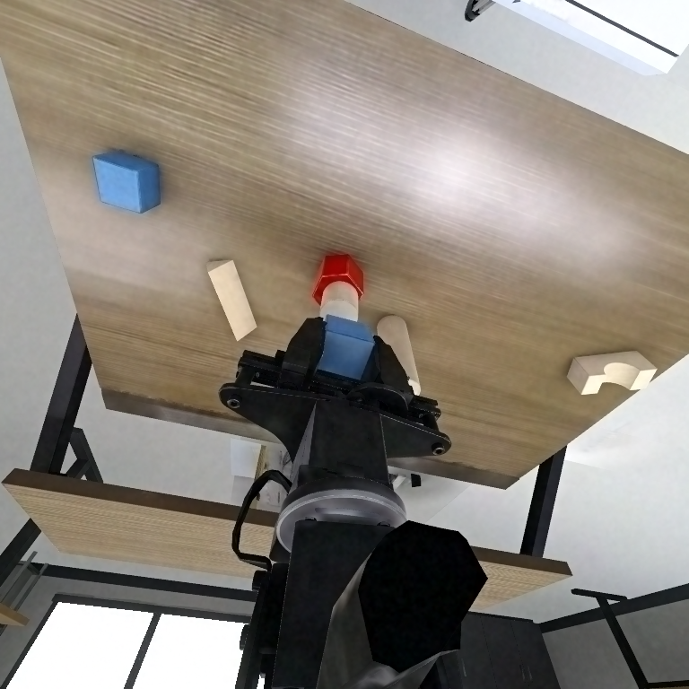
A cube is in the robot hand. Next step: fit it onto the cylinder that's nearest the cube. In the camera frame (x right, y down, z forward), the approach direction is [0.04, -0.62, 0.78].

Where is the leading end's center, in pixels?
(341, 338)
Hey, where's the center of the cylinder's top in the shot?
(338, 316)
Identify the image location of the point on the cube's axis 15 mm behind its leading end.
(342, 347)
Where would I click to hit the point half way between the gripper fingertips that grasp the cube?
(343, 342)
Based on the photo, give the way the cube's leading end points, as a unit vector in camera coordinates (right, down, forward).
[-0.04, -0.41, 0.91]
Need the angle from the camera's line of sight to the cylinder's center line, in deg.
33
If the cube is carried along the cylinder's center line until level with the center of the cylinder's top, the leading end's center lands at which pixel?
(343, 311)
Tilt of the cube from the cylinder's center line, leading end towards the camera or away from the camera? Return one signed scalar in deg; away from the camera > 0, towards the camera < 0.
15
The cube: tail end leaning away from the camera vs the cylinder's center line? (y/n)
No
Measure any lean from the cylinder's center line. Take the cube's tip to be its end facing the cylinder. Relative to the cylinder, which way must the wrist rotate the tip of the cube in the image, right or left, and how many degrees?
Right, 3 degrees
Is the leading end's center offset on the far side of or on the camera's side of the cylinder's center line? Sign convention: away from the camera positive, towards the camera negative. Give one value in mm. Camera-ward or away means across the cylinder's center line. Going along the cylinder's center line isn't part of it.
-5
